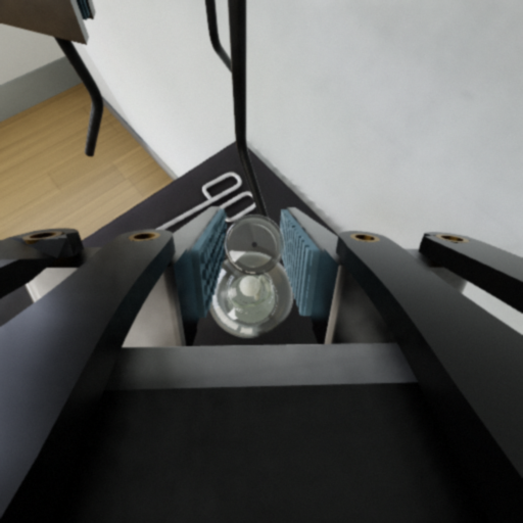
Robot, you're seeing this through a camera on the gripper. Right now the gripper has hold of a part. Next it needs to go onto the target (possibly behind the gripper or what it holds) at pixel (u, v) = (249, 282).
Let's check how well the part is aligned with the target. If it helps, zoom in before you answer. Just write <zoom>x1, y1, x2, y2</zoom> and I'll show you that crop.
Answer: <zoom>200, 200, 310, 310</zoom>
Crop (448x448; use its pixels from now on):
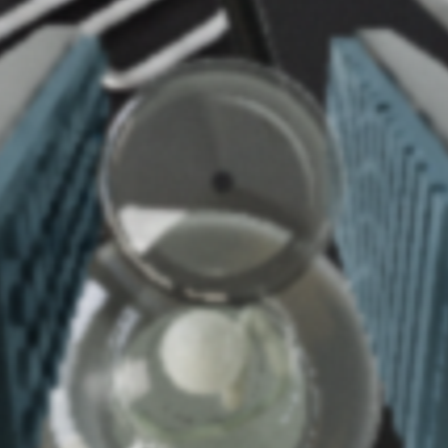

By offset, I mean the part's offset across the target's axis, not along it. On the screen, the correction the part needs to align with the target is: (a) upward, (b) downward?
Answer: (b) downward

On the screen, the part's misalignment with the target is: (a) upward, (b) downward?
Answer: (a) upward

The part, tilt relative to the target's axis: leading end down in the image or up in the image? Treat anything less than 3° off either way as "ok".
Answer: Up

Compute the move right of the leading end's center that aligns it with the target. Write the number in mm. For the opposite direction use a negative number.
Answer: -3

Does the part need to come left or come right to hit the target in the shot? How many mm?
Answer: Left, 3 mm

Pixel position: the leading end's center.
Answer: (218, 191)

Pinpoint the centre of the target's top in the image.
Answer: (202, 336)

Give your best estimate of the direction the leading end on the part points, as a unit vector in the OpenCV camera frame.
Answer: [-0.05, -0.05, 1.00]

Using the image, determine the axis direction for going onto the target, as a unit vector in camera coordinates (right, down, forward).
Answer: [-0.03, 0.28, 0.96]

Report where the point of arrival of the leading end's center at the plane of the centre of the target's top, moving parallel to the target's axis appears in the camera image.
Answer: (219, 287)
